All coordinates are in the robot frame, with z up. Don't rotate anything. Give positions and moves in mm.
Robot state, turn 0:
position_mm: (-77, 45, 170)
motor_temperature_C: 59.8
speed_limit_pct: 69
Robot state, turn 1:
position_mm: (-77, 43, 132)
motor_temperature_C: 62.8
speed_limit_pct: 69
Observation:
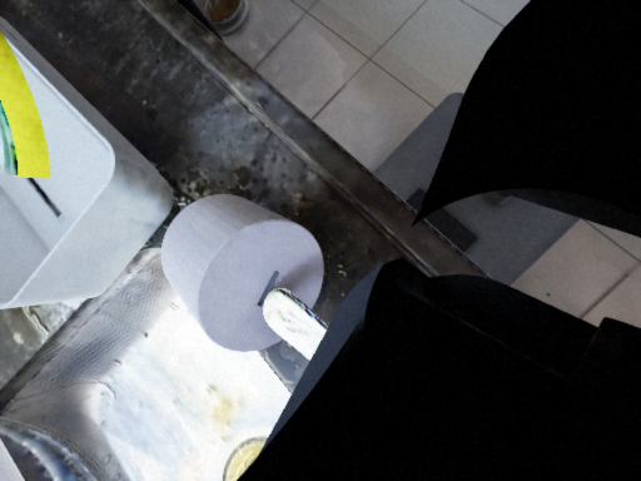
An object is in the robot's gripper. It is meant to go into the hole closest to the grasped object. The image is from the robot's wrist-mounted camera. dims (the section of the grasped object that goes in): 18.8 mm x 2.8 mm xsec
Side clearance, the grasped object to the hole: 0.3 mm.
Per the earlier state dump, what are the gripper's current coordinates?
(-77, 43, 132)

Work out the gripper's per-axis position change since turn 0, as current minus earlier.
(0, -2, -38)
